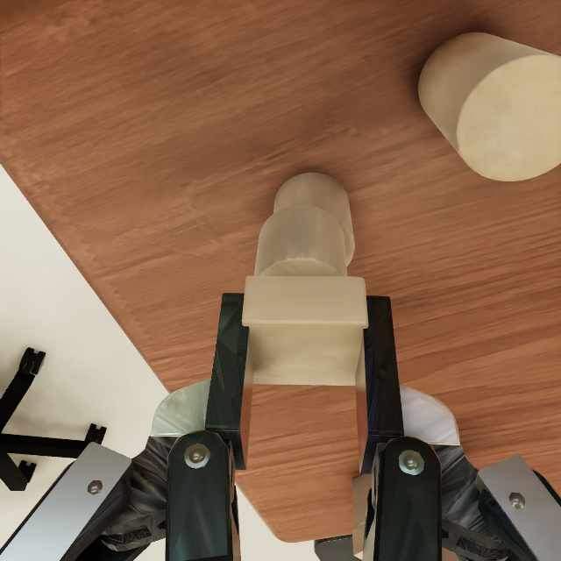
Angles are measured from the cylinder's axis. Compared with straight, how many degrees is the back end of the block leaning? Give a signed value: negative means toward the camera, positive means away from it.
+11.6°
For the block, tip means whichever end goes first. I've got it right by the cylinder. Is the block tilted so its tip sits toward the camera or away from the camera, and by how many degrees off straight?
Tip toward the camera, 11.6°
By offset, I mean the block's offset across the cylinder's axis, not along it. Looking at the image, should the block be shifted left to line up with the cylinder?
Yes
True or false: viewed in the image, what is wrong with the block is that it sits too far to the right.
True
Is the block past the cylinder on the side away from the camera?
No
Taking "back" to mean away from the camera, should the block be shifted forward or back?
back
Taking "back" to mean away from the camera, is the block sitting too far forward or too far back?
too far forward
